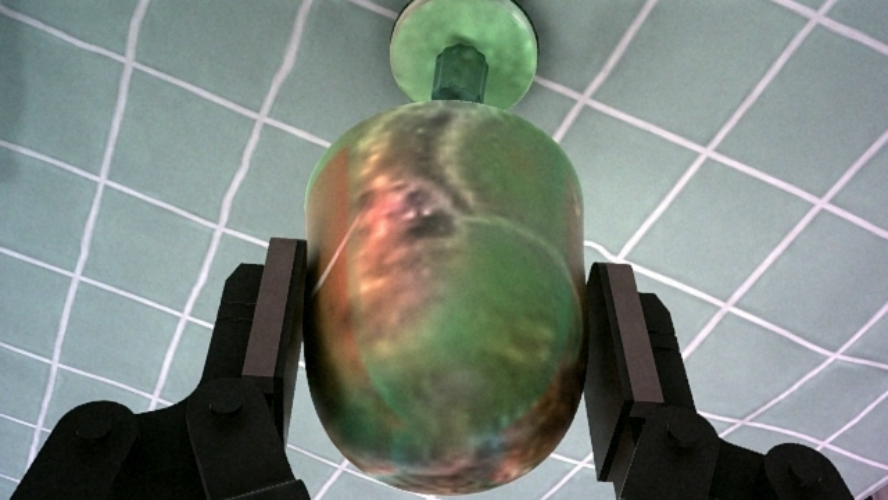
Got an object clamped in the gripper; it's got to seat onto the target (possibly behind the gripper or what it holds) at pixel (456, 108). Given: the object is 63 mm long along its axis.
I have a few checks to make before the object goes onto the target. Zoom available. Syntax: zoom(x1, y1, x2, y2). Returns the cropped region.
zoom(280, 0, 680, 400)
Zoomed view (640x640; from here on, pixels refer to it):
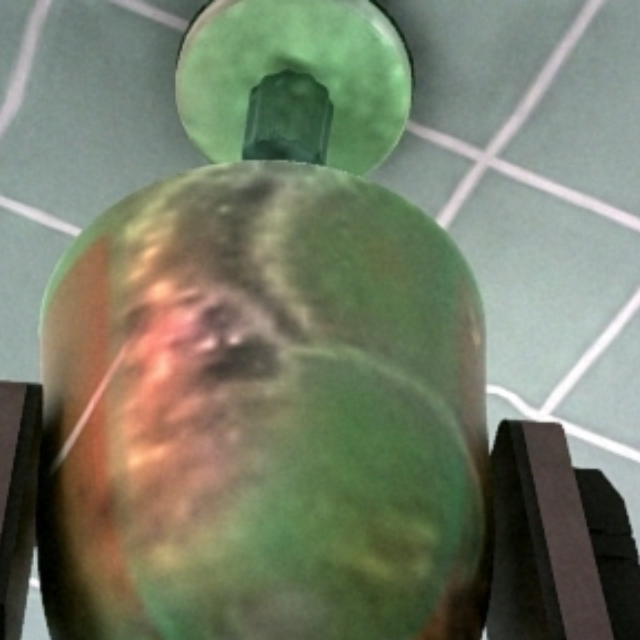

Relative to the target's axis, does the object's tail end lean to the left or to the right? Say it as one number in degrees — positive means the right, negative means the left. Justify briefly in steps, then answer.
Leading end at (262, 340)
50 mm back along its center line: (265, 630)
If it were straight, that would be at (224, 621)
The difference has a component of 41.4 px to the right
At about 8.88 px/mm, that's 41.4 / 8.88 = 4.7 mm
Its tail end leans asin(4.7 / 50) = 5° that way, so its leading end points to the left
=> 5

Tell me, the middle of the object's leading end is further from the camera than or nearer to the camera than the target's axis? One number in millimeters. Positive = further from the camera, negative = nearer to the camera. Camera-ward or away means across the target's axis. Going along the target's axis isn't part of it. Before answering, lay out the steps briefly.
Leading end at (262, 340), target at (282, 172)
Gap along the axis ≈ 36.1 mm
Pushed straight on, it lands at (283, 191)
Its miss has a component of 18.7 px further from the camera
Scale that way ≈ 5.49 px/mm
Offset = 18.7 / 5.49 = 3.4 mm
=> 3.4

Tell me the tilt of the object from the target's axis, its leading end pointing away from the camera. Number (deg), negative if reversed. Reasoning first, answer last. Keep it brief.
Leading end at (262, 340)
50 mm back along its center line: (265, 630)
If it were straight, that would be at (224, 621)
The difference has a component of 5.6 px further from the camera
At about 5.76 px/mm, that's 5.6 / 5.76 = 1.0 mm
Its tail end leans asin(1.0 / 50) = 1° that way, so its leading end points nearer to the camera
=> -1

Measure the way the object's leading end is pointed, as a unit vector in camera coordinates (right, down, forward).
[0.00, -0.68, 0.73]

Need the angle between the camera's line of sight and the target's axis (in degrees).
33 deg

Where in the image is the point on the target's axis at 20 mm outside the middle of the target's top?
(271, 250)

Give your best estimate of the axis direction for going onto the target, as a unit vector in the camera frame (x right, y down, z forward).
[0.09, -0.66, 0.75]
